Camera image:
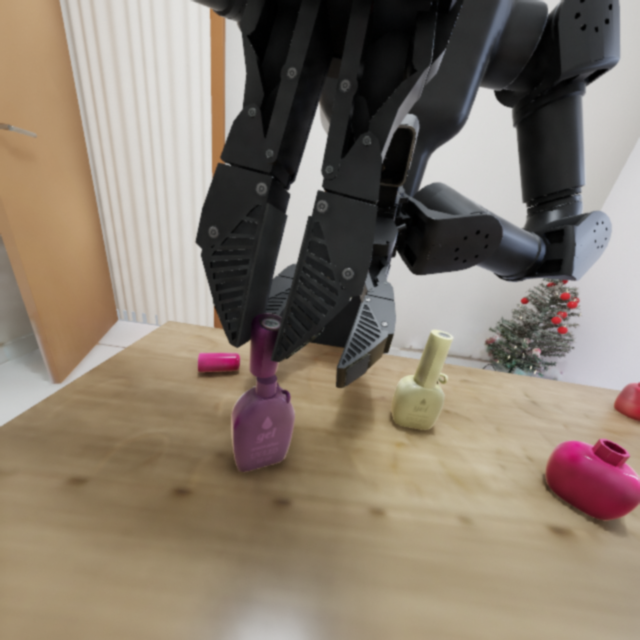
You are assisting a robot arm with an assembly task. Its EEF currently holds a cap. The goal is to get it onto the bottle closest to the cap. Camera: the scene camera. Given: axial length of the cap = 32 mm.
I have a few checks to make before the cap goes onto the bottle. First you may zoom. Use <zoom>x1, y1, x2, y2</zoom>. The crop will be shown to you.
<zoom>210, 290, 330, 410</zoom>
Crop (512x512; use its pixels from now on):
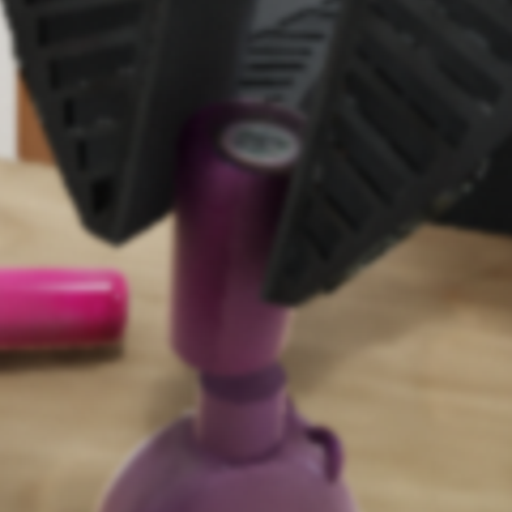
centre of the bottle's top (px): (242, 376)
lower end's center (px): (226, 336)
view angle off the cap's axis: 47°
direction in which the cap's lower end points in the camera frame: [-0.22, 0.84, 0.50]
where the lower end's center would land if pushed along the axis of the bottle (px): (224, 372)
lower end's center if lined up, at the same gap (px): (245, 340)
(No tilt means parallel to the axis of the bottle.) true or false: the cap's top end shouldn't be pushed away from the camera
false
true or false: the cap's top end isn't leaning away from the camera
true
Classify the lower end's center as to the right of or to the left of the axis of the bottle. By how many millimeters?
left, 2.5 mm
